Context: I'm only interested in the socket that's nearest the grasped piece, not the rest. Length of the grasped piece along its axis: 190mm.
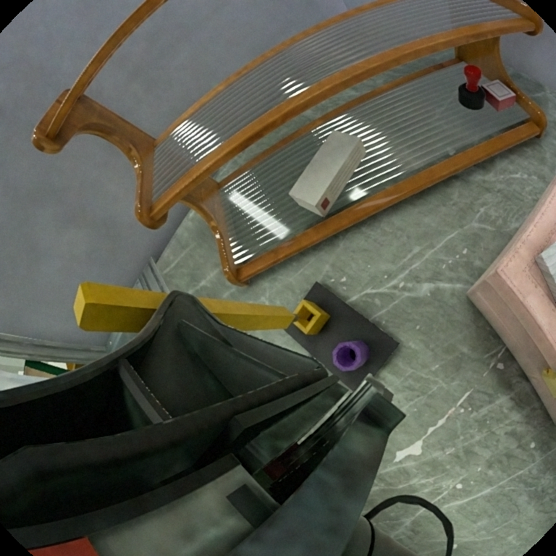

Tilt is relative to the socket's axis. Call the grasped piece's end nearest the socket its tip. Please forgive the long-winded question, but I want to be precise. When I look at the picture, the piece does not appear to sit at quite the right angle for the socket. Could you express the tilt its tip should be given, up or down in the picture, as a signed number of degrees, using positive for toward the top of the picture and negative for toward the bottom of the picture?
-4°
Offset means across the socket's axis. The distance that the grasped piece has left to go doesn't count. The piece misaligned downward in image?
Yes
